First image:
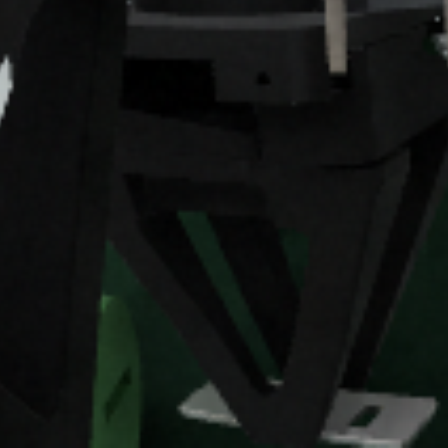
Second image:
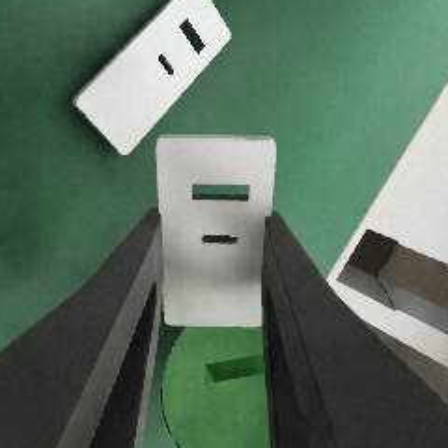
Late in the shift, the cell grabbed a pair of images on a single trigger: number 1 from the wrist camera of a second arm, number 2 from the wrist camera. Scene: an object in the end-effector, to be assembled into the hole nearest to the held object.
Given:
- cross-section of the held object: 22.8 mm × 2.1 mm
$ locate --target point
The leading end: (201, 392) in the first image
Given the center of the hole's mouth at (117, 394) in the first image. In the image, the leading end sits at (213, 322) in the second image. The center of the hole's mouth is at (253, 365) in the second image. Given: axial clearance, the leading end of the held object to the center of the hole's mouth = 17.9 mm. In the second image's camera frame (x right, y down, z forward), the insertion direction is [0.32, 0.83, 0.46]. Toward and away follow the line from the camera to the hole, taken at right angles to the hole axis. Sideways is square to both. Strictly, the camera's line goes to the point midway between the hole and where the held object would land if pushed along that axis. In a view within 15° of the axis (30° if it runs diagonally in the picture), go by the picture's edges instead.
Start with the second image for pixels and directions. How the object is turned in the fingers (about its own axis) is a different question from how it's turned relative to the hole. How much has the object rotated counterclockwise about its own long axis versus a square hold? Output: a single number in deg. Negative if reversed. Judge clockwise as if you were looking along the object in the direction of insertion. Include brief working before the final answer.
Across its leading end, its midline runs from (165, 321) to (261, 323)
Square in the fingers, that would run from (165, 321) to (261, 324)
So it's rolled about 1° counterclockwise
Final answer: 1

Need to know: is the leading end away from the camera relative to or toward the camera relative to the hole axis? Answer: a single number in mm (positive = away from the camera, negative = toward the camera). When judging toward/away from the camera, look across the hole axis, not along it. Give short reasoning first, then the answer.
The second image: leading end at (213, 322), hole at (253, 365)
The first image: leading end at (201, 392), hole at (117, 394)
Let g be the gap along the axis, d the offset away from the second image's camera, and s the offset to the right in the second image
s ≈ -4.1 mm
In the second image it looks 12.0 mm out along the axis: 0.59 g + 0.81 d + 0.02 s = 12.0
In the first image it looks 18.4 mm out along the axis: 0.97 g + 0.17 d - 0.15 s = 18.4
Solving: g = 18.0 mm, d = 1.8 mm
Final answer: 1.8

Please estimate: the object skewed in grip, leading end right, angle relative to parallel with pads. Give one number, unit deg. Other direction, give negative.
0
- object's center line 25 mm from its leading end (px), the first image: (306, 410)
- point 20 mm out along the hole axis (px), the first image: (207, 399)
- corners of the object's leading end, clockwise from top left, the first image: (176, 406), (223, 371), (224, 378), (177, 413)
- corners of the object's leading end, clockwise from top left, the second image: (165, 317), (261, 319), (262, 327), (164, 325)
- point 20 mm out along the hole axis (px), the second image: (229, 313)
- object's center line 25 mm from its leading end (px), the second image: (214, 241)
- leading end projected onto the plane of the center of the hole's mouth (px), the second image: (236, 367)
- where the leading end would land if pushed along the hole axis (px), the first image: (122, 387)

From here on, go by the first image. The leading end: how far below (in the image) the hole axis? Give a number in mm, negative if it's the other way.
-1.8

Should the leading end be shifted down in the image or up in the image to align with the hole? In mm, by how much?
1.8 mm down

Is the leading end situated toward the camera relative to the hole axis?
no

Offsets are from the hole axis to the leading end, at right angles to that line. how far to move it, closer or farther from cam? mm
closer, 4.2 mm
